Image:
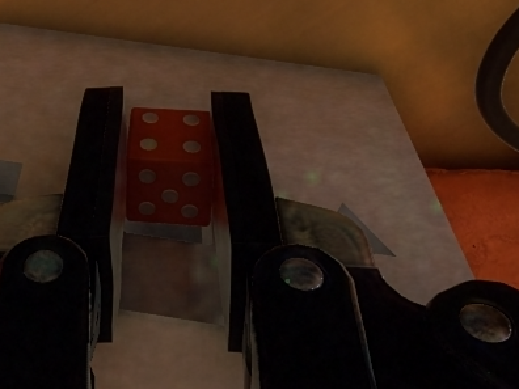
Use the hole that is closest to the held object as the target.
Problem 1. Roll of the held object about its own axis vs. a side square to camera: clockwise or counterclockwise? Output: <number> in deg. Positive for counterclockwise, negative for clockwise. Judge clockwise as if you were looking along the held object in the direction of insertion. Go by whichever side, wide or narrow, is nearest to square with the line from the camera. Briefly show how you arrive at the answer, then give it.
Across its leading end, its midline runs from (128, 193) to (209, 198)
Square to the camera, that would run from (128, 193) to (209, 198)
So it's rolled about 0°
=> 0
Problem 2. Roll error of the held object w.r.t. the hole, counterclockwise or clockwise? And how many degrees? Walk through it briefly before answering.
Across its leading end, its midline runs from (128, 193) to (209, 198)
Matched to the hole, that would run from (128, 194) to (209, 198)
So it's rolled about 1° clockwise
=> Clockwise, 1°
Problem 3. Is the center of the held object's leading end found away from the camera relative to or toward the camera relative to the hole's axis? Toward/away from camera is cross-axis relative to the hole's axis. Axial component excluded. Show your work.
Leading end at (168, 196), hole at (167, 205)
Gap along the axis ≈ 4.0 mm
Pushed straight in, it lands at (165, 211)
Its miss has a component of 6.3 px toward the camera
Scale that way ≈ 3.79 px/mm
Offset = 6.3 / 3.79 = 1.7 mm
=> Toward
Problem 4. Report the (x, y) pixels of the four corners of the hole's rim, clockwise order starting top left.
(126, 170), (208, 182), (213, 245), (121, 231)
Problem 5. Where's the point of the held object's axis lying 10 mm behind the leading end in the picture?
(169, 153)
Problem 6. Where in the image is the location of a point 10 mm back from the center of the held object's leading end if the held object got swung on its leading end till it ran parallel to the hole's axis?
(177, 154)
